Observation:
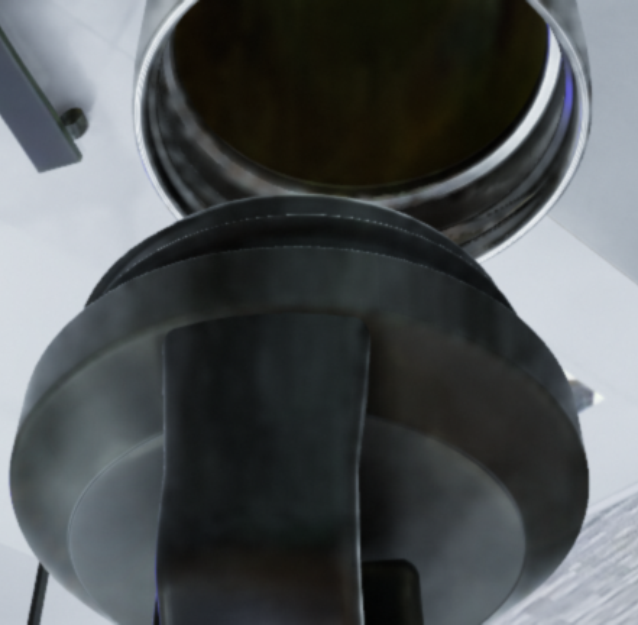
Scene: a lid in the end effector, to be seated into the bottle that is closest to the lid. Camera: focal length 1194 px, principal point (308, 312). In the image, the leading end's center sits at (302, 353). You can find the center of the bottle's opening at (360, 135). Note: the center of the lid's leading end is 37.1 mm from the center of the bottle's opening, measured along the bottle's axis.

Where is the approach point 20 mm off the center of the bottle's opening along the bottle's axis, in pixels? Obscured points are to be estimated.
(361, 220)

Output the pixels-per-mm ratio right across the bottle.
6.2

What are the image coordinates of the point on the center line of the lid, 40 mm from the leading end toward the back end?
(295, 584)

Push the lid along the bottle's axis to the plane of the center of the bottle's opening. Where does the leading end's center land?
(307, 186)

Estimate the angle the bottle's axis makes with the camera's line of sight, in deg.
39°

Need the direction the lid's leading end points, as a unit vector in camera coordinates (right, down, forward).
[0.02, -0.69, 0.72]

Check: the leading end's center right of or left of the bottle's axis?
left

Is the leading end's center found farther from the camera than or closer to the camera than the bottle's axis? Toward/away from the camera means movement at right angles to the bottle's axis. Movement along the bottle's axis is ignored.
farther

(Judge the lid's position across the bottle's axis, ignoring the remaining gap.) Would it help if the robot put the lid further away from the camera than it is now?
No

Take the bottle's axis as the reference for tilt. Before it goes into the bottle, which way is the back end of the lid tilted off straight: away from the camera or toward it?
The back end is tilted 4° toward the camera.

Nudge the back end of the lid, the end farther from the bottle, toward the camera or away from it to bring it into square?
Away from it

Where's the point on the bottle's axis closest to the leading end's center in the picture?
(362, 303)

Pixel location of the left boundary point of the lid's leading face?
(93, 351)

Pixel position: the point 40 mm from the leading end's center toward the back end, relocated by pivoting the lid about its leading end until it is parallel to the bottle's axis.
(294, 595)

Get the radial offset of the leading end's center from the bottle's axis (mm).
14.0 mm
